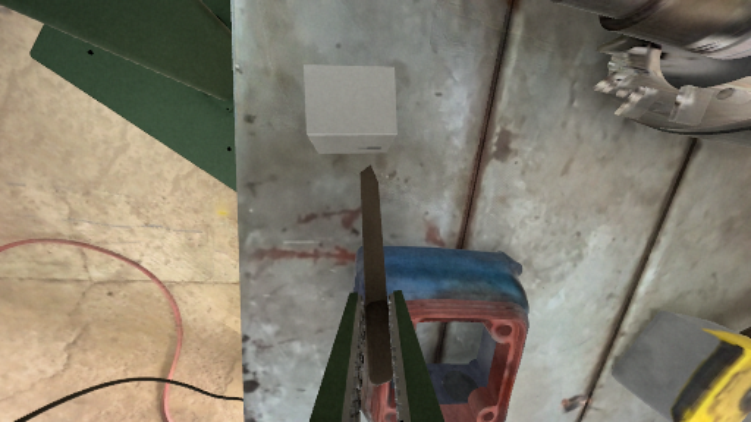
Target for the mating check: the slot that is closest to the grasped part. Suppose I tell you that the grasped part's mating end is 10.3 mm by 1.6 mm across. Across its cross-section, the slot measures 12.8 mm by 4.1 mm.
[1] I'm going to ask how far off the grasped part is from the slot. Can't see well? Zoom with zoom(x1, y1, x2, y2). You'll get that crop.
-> zoom(320, 120, 470, 270)
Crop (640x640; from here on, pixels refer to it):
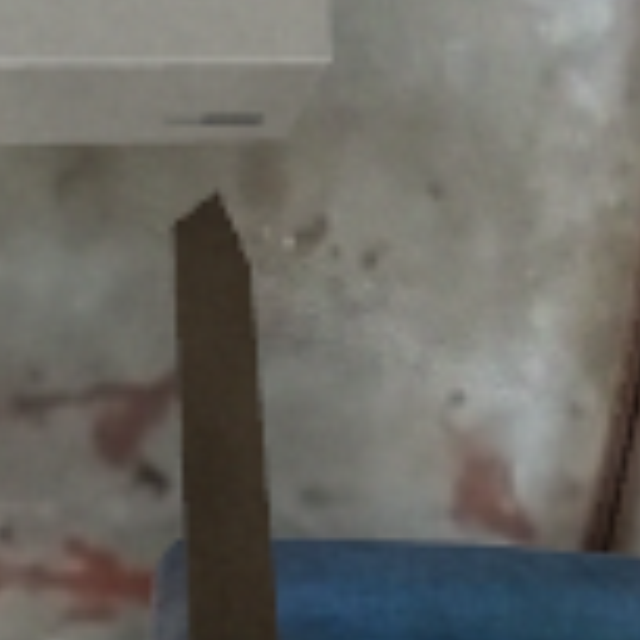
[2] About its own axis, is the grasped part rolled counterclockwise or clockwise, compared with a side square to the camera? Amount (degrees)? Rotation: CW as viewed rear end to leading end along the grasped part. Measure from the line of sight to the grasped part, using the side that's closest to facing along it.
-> Hard to tell from this view: somewhere between 49° clockwise and 12° clockwise. A closer look or another angle would help.
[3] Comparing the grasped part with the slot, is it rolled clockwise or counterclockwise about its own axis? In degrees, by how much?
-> Unclear from this view: probably between 27° clockwise and 10° counterclockwise. I'd look again from closer, or from another side.
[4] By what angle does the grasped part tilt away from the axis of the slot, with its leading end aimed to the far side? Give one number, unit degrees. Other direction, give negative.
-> -1
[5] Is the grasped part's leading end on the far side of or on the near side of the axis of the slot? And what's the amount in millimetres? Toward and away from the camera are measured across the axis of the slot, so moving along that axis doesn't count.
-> Unclear from this view: probably between 1.0 mm to the far side and 14.0 mm to the far side. I'd look again from closer, or from another side.
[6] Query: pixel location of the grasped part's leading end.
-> (210, 191)
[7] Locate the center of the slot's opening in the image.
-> (211, 120)
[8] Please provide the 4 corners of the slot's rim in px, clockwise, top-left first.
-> (161, 116), (263, 115), (259, 124), (160, 125)
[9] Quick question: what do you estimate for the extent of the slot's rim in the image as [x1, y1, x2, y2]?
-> [160, 115, 263, 125]
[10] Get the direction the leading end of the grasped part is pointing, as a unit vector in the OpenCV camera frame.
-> [-0.06, -1.00, -0.02]
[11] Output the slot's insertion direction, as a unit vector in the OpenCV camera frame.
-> [-0.04, -1.00, -0.01]
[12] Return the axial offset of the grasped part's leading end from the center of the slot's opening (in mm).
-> 8.2 mm
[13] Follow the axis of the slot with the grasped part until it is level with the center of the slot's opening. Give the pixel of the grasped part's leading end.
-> (207, 128)
